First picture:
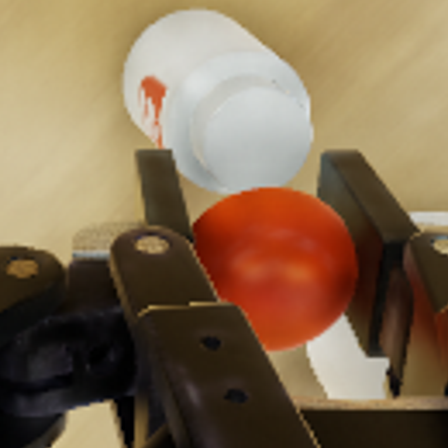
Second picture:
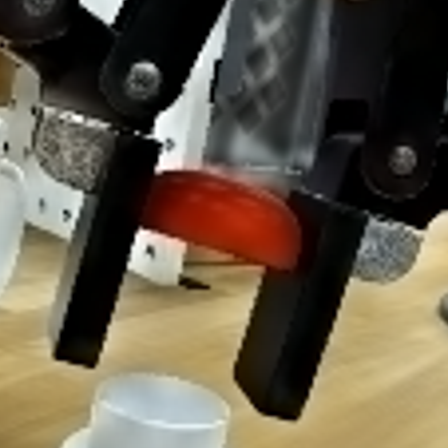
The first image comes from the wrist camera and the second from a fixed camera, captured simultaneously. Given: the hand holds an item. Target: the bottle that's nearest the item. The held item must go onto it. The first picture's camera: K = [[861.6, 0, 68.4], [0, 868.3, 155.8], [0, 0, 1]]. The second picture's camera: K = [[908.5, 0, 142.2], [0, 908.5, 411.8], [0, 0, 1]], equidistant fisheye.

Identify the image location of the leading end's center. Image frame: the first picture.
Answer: x=263, y=260
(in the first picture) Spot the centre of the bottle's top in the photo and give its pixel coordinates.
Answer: x=258, y=143
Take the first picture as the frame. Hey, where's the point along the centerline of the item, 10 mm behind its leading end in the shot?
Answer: x=274, y=295
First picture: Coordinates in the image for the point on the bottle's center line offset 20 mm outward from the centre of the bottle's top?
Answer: x=298, y=180
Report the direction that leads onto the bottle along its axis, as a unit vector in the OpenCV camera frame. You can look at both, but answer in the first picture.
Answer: [-0.13, -0.33, 0.94]
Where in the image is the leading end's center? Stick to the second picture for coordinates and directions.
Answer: x=208, y=247
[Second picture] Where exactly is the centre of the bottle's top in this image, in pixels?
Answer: x=163, y=397
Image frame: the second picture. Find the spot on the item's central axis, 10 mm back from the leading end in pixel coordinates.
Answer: x=225, y=191
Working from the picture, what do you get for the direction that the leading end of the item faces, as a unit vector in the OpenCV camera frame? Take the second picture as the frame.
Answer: [-0.28, 0.94, 0.20]
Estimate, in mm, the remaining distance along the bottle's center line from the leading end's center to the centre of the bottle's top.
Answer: 22 mm
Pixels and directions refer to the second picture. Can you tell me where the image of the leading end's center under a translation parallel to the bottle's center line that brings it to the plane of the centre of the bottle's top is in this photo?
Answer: x=185, y=371
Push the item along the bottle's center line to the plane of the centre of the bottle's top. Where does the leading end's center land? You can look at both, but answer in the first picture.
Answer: x=224, y=209
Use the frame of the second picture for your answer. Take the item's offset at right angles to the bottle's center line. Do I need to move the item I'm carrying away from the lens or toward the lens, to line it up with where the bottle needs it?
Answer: I need to move it toward the lens.
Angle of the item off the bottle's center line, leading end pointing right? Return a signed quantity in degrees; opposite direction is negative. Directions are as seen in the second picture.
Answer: -6
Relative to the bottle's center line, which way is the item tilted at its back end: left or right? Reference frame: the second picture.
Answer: Right
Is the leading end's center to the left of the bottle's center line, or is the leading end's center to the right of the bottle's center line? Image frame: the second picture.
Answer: Right
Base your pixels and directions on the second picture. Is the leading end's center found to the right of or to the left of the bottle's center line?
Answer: Right
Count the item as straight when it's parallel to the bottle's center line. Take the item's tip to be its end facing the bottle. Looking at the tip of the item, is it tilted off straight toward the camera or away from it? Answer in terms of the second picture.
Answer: Toward
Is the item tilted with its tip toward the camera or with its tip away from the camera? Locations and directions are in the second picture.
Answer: It's tilted 10° with its tip toward the camera.
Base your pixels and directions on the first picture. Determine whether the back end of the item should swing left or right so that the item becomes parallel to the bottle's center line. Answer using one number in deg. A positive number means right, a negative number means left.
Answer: +8
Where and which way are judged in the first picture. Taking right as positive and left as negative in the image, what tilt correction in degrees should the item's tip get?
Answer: -8°
